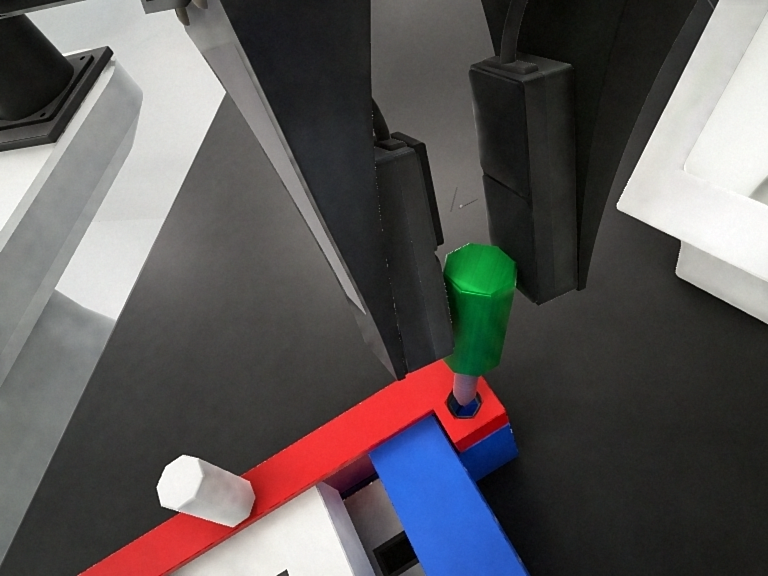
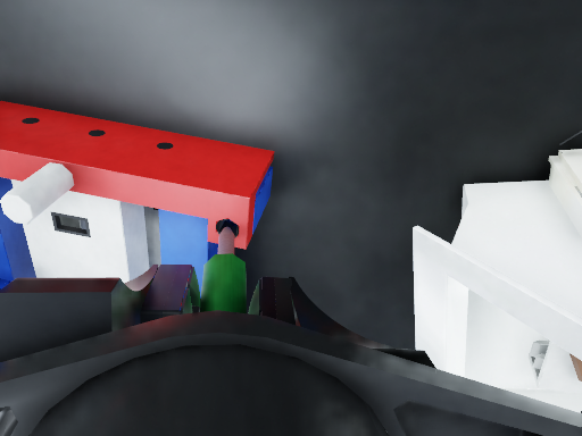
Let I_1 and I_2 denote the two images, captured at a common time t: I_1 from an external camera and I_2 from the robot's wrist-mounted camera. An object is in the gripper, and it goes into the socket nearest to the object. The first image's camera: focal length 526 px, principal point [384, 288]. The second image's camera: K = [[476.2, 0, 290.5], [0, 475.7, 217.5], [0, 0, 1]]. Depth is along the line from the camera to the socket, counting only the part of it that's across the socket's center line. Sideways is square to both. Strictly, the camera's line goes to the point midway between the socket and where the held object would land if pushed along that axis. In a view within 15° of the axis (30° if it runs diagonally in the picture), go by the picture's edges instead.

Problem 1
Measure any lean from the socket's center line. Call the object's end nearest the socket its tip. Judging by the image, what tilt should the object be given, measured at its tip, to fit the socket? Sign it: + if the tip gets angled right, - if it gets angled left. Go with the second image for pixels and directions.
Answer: 14°

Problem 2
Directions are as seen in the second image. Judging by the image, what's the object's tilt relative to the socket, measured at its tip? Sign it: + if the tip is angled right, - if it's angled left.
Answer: -14°

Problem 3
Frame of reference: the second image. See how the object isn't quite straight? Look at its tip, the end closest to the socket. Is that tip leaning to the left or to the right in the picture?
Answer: Left
